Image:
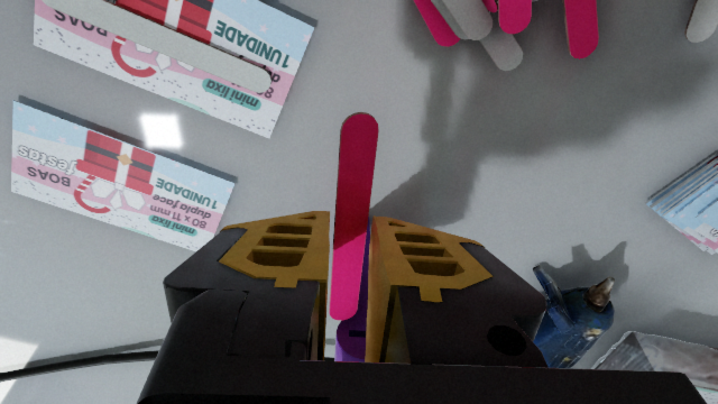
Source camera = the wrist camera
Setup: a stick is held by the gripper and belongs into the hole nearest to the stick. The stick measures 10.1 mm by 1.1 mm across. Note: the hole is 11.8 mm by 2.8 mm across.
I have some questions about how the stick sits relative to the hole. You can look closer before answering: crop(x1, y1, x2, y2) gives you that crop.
crop(280, 220, 430, 370)
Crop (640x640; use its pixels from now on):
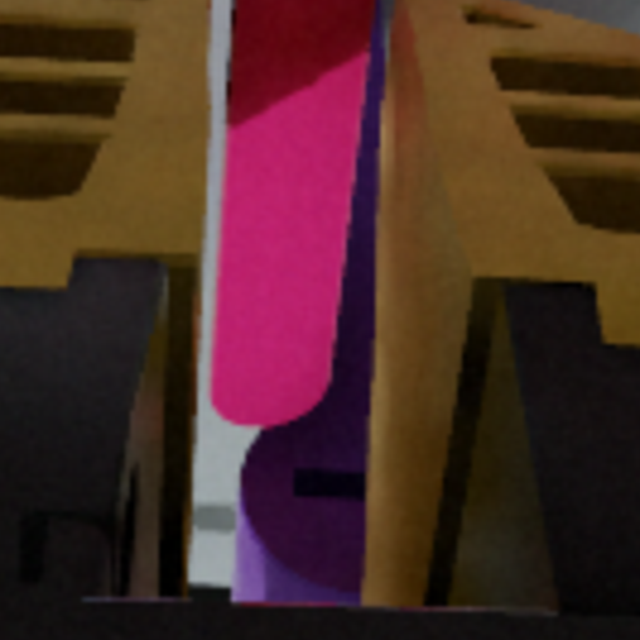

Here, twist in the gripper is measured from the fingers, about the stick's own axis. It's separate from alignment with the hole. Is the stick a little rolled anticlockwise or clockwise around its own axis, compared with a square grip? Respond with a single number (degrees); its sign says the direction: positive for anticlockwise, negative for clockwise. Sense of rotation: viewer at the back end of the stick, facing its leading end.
12

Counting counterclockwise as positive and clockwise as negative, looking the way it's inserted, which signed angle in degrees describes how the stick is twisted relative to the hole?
12°

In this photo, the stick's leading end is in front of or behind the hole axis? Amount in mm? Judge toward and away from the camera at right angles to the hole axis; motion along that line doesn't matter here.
3.3 mm behind

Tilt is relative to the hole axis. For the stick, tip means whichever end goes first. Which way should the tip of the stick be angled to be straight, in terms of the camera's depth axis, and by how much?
Away from the camera, 2°

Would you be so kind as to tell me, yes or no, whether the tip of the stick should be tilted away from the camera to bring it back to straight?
Yes
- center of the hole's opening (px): (364, 485)
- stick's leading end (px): (264, 422)
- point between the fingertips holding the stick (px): (299, 62)
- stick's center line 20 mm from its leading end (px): (280, 257)
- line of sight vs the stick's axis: 39°
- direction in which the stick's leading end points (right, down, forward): [-0.08, 0.80, 0.59]
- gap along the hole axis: 2.7 mm
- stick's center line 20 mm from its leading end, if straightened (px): (277, 262)
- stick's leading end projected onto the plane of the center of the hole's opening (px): (263, 442)
